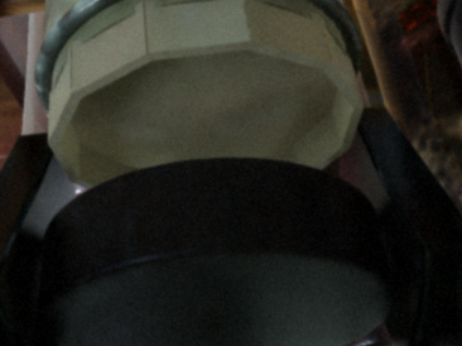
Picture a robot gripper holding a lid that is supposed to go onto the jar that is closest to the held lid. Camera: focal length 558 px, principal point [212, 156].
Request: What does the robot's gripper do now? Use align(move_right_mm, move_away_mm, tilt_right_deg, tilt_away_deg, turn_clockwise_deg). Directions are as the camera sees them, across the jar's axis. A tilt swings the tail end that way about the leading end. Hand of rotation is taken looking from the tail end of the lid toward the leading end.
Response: align(1.4, -12.8, 2, 6, 0)
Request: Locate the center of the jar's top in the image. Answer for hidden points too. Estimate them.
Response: [208, 145]
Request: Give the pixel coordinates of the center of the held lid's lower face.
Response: [211, 250]
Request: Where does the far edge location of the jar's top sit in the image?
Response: [215, 208]
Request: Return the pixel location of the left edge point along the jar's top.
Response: [55, 164]
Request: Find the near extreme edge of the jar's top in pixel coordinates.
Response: [197, 42]
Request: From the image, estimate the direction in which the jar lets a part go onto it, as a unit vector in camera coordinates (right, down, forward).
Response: [-0.11, -0.86, 0.49]
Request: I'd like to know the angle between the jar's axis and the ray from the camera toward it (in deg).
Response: 59°
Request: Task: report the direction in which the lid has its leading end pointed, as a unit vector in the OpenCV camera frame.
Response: [-0.07, -0.82, 0.57]
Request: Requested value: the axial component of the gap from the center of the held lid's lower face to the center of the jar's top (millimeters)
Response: 11 mm
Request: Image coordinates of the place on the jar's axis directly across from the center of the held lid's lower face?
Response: [217, 216]
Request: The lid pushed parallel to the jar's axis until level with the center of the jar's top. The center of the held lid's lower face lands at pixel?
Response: [204, 186]
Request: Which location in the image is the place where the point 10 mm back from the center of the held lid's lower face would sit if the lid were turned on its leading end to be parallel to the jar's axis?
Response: [219, 316]
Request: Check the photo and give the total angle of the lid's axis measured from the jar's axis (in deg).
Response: 6°
